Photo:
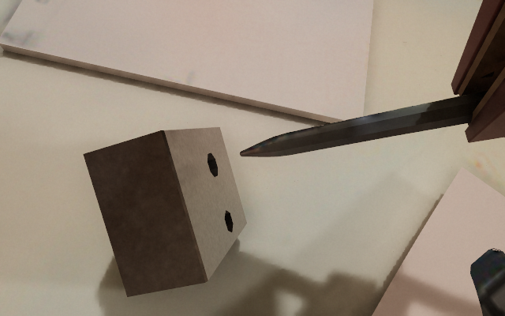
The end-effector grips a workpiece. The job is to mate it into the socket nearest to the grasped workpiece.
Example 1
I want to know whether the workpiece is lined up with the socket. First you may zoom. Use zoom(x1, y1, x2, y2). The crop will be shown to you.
zoom(140, 90, 310, 260)
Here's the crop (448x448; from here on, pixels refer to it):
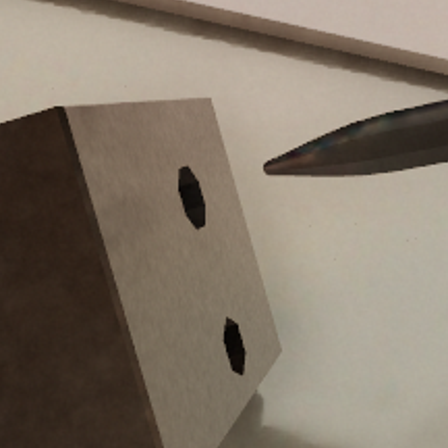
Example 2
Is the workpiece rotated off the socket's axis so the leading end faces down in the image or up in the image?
up
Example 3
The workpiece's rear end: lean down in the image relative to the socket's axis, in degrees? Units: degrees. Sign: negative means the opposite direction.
3
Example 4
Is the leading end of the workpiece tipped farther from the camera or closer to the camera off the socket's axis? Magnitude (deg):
10 deg farther
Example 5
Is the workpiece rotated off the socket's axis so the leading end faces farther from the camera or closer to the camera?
farther
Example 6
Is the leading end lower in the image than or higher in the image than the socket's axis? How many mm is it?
1.1 mm higher
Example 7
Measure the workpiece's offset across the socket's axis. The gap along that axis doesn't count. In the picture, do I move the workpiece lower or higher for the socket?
Move it lower in the picture.
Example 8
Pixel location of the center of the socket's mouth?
(192, 197)
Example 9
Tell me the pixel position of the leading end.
(264, 169)
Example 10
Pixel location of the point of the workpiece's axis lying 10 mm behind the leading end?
(334, 154)
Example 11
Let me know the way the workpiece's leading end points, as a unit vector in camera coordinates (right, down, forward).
[-0.90, 0.19, 0.39]
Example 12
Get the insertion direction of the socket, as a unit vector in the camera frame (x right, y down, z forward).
[-0.94, 0.25, 0.21]
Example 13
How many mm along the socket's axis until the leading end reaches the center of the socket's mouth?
11.4 mm
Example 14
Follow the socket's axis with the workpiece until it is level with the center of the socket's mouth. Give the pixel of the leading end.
(184, 191)
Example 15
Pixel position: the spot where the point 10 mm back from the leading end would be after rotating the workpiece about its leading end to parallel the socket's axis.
(337, 149)
